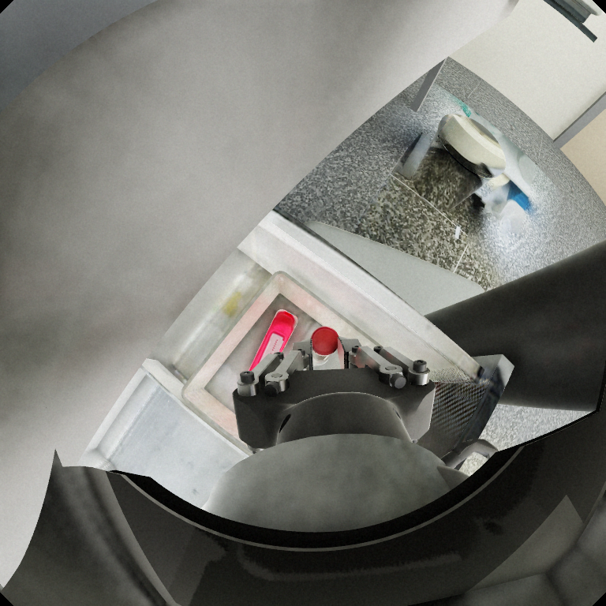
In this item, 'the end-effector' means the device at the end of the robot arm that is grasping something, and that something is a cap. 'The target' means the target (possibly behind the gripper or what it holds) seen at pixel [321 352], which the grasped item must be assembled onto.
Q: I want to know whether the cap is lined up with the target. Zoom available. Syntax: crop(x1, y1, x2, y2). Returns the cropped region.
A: crop(270, 310, 370, 410)
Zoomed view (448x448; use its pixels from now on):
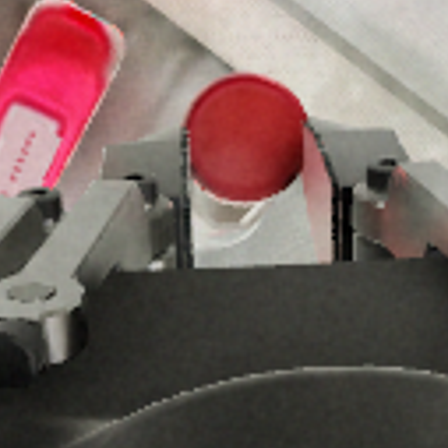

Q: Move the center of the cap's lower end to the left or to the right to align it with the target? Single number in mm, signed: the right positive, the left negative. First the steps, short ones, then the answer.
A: Leading end at (243, 143), target at (230, 187)
Gap along the axis ≈ 14.1 mm
Pushed straight on, it lands at (231, 148)
Its miss has a component of 0.9 px to the right
Scale that way ≈ 5.15 px/mm
Offset = 0.9 / 5.15 = 0.2 mm
So: -0.2

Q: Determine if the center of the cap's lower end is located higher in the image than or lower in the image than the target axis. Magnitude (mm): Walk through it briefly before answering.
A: Leading end at (243, 143), target at (230, 187)
Gap along the axis ≈ 14.1 mm
Pushed straight on, it lands at (231, 148)
Its miss has a component of 38.5 px toward the top of the picture
Scale that way ≈ 5.18 px/mm
Offset = 38.5 / 5.18 = 7.4 mm
So: 7.4 mm higher

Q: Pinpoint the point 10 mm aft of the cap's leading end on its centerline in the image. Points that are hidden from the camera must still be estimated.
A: (244, 138)

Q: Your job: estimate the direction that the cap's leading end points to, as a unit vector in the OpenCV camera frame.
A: [0.04, 0.22, 0.97]
